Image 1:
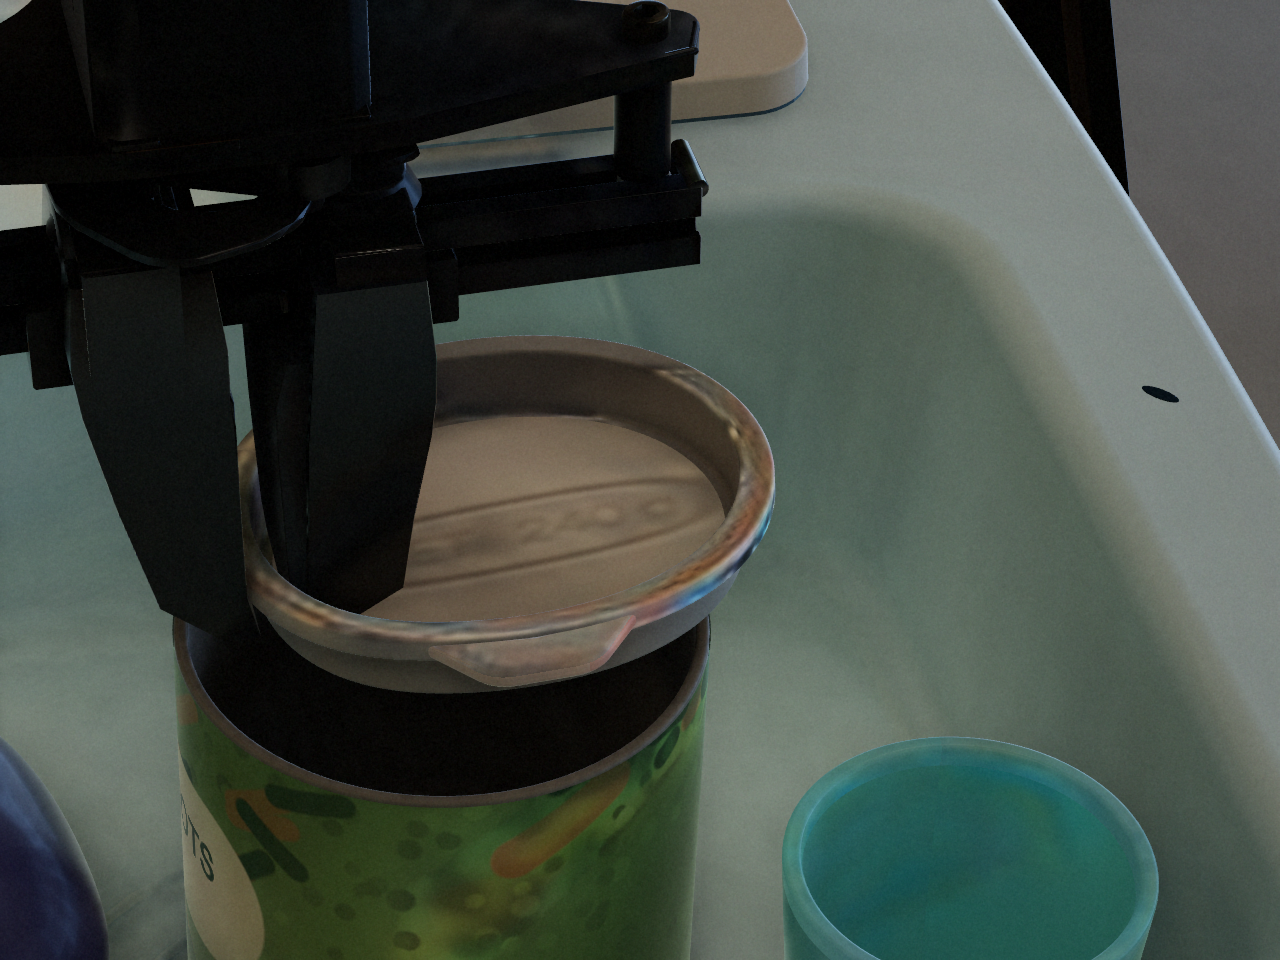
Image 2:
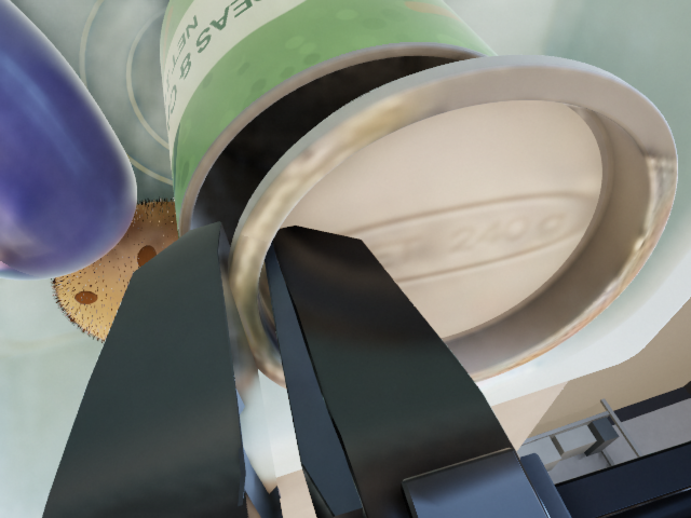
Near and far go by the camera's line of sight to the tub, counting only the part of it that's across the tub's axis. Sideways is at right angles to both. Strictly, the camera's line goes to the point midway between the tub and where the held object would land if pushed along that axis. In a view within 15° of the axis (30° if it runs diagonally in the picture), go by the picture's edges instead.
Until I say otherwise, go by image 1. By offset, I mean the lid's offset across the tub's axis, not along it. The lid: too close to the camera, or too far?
Too far
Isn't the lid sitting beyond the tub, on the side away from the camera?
Yes
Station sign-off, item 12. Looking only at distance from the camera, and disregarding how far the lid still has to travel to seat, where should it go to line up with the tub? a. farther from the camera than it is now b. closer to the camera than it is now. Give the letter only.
b
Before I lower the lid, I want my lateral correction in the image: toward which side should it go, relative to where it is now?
The left.
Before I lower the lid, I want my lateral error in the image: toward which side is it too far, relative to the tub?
The right.
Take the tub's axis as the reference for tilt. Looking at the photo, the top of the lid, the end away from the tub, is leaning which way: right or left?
left
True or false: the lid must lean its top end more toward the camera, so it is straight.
True
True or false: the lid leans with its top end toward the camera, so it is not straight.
False
